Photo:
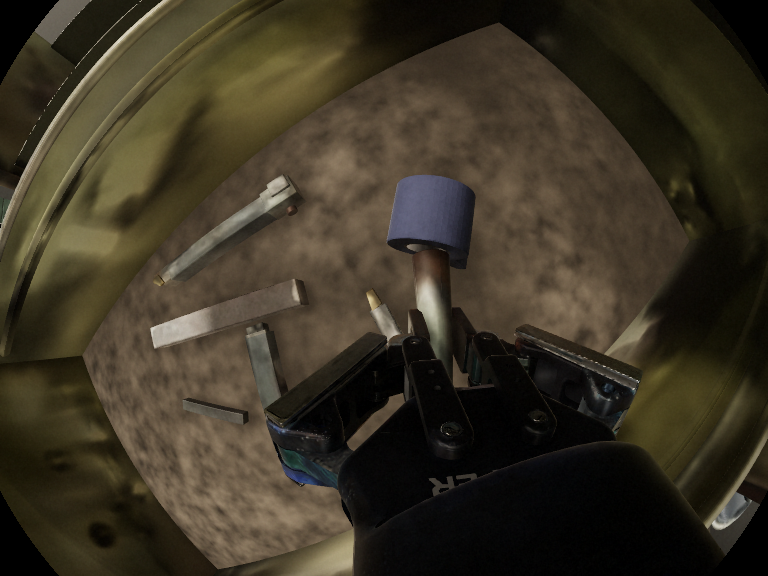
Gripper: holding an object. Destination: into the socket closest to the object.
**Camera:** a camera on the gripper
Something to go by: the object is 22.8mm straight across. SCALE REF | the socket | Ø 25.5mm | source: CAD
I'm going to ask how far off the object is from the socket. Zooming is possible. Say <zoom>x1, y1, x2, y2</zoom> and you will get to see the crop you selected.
<zoom>330, 190, 510, 370</zoom>
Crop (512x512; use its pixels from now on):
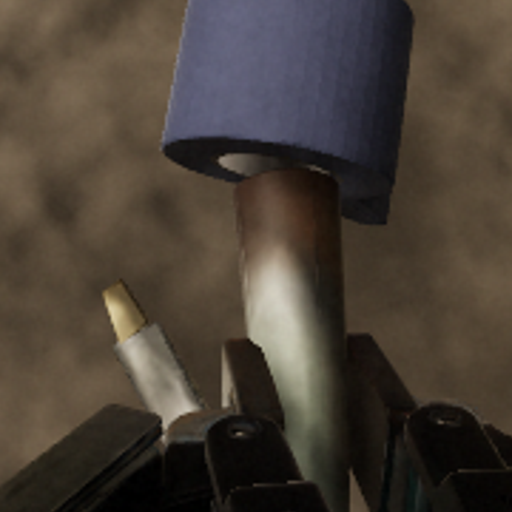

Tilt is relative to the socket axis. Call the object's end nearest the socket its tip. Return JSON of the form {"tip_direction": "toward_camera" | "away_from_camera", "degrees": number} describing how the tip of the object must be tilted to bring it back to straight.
{"tip_direction": "toward_camera", "degrees": 14}

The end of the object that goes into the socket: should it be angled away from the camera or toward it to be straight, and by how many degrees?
Toward the camera, 14°

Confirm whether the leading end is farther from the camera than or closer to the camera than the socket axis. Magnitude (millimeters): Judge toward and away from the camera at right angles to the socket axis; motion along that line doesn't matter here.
Can't tell exactly from this view: somewhere between 7.0 mm closer and 6.0 mm farther. A closer look or another angle would help.

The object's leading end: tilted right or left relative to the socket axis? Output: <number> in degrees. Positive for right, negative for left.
-13

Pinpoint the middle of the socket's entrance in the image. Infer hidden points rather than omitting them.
[276, 170]

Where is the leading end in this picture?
[285, 190]

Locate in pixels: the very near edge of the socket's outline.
[278, 157]

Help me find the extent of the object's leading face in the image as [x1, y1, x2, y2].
[231, 166, 339, 212]

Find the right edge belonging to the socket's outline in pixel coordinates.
[336, 180]

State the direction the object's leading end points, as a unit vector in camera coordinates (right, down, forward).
[-0.02, -0.95, 0.32]

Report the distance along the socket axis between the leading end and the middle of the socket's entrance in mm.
4.5 mm

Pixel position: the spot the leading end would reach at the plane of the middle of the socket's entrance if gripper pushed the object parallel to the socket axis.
[289, 169]
